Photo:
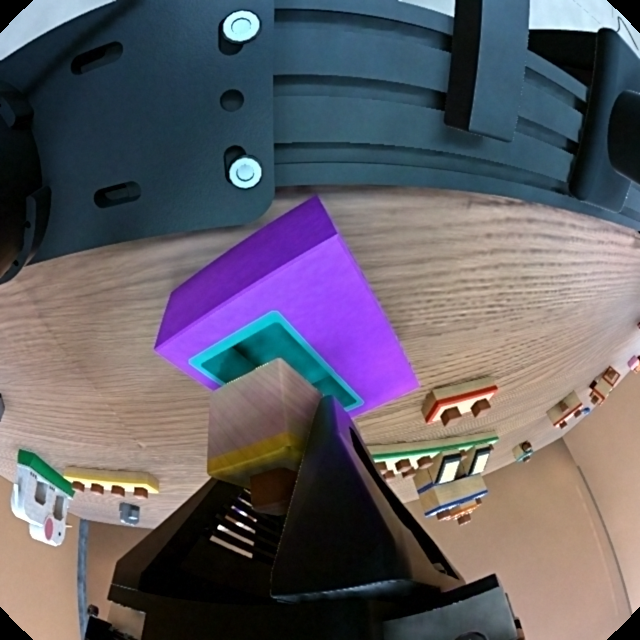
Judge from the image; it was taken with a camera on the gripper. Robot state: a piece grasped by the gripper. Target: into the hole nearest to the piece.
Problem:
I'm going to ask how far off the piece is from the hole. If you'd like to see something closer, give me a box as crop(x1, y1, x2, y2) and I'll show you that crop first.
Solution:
crop(120, 260, 430, 570)
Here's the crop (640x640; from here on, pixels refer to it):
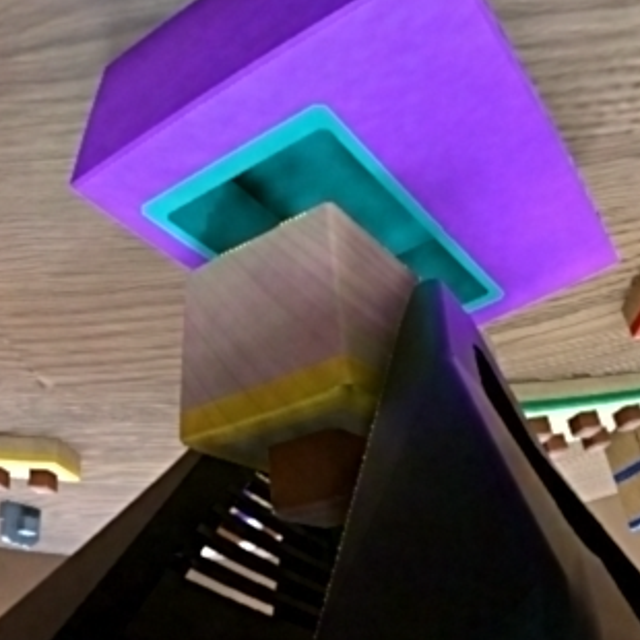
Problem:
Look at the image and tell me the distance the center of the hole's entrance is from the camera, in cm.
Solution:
12.5 cm
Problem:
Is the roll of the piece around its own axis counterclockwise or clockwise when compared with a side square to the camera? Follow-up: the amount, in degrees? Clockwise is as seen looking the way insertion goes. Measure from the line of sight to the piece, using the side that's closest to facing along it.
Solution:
counterclockwise, 29.8°
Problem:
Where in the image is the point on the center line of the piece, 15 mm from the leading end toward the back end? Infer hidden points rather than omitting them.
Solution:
[367, 380]
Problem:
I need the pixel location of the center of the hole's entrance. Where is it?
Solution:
[347, 263]
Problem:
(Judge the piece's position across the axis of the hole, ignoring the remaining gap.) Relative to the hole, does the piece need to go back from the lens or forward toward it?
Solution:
Forward toward the lens, 2.3 mm.
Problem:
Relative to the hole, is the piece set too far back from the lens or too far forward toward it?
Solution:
Too far back from the lens, 2.3 mm.
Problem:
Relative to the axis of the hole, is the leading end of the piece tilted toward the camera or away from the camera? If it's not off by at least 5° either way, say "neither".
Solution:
neither
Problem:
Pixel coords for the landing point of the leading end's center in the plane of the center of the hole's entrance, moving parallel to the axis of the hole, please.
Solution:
[351, 269]
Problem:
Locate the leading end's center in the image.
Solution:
[358, 312]
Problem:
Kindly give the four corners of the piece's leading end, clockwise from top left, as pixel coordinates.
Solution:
[182, 270], [329, 194], [493, 336], [376, 382]
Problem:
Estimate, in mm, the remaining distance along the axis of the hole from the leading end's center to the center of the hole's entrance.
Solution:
10.3 mm
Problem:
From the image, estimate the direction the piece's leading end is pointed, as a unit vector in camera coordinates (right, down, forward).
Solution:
[-0.17, -0.66, 0.73]
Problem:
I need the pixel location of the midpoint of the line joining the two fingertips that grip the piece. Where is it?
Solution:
[365, 341]
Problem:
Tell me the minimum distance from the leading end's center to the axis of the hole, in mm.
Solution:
2.4 mm
